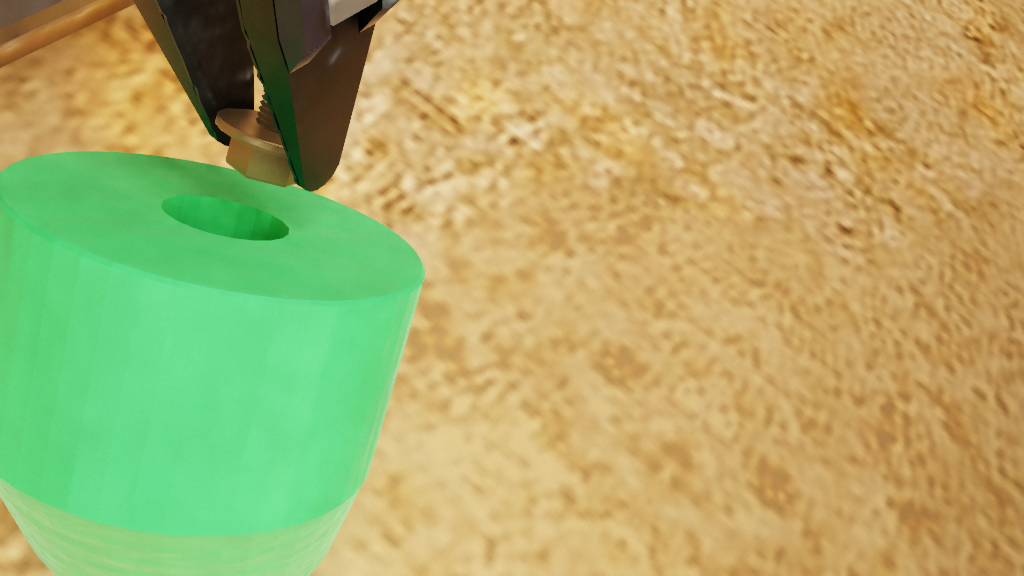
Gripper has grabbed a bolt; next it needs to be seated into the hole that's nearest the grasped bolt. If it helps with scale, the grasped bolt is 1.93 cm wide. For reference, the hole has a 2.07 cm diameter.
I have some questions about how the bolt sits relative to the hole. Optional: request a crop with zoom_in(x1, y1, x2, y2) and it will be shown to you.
zoom_in(100, 0, 450, 350)
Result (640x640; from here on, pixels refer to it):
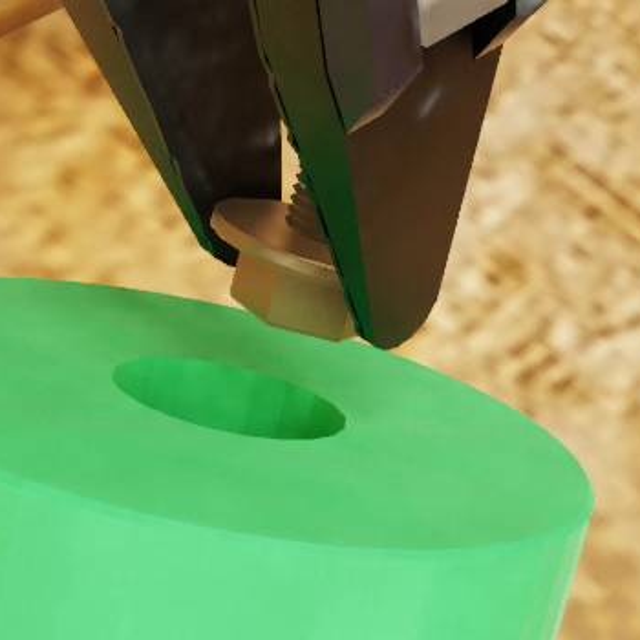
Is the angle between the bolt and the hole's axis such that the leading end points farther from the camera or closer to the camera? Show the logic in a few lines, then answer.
If it were straight, the bolt would be seen about 76° from end-on
It's seen about 73° from end-on
Its tail end leans 76 - 73 = 3° closer to the camera, so its leading end points farther from the camera
Answer: Farther
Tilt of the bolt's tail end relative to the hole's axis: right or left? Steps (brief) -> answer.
Leading end at [301, 316]
10 mm back along its center line: [328, 214]
If it were straight, that would be at [325, 212]
The difference has a component of 3.9 px right
At about 11.44 px/mm, that's 3.9 / 11.44 = 0.3 mm
Its tail end leans asin(0.3 / 10) = 2° that way, so its leading end points left
Answer: Right
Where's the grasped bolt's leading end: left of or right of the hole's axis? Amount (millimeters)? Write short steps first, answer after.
Leading end at [301, 316], hole at [231, 397]
Gap along the axis ≈ 7.8 mm
Pushed straight in, it lands at [283, 396]
Its miss has a component of 50.3 px right
Scale that way ≈ 11.29 px/mm
Offset = 50.3 / 11.29 = 4.5 mm
Answer: Right, 4.5 mm
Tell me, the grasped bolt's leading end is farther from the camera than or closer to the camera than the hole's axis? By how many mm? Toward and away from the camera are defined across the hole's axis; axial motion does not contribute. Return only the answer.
Farther, 4.2 mm
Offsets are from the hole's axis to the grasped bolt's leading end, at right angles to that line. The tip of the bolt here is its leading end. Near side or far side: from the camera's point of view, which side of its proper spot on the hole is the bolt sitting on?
Far side
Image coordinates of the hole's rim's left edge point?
[111, 370]
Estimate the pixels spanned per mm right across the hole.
11.5
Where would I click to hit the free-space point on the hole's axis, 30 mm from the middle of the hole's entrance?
[302, 71]
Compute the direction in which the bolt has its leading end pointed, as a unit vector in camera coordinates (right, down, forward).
[-0.33, 0.89, 0.32]
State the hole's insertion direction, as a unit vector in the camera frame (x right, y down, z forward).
[-0.29, 0.91, 0.28]
